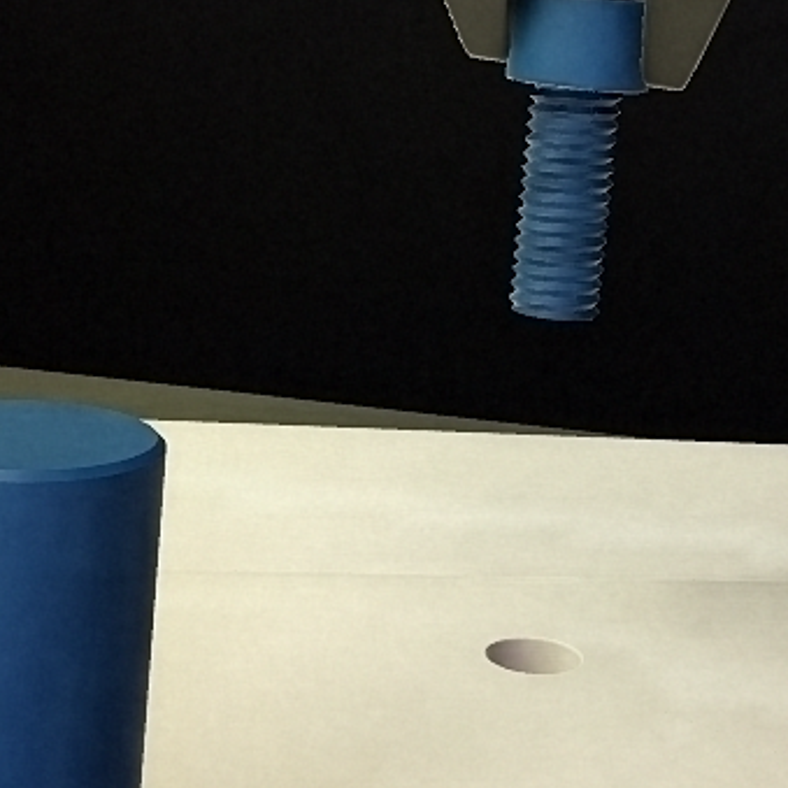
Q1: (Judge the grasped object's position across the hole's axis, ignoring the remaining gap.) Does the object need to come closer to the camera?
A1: No.

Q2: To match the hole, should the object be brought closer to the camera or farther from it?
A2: Farther

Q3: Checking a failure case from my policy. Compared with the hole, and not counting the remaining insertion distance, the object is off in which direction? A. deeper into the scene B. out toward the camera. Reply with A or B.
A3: B

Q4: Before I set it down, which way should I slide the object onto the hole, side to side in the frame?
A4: Right

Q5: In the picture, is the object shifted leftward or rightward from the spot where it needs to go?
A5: It's shifted leftward.

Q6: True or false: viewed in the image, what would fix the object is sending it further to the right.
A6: True
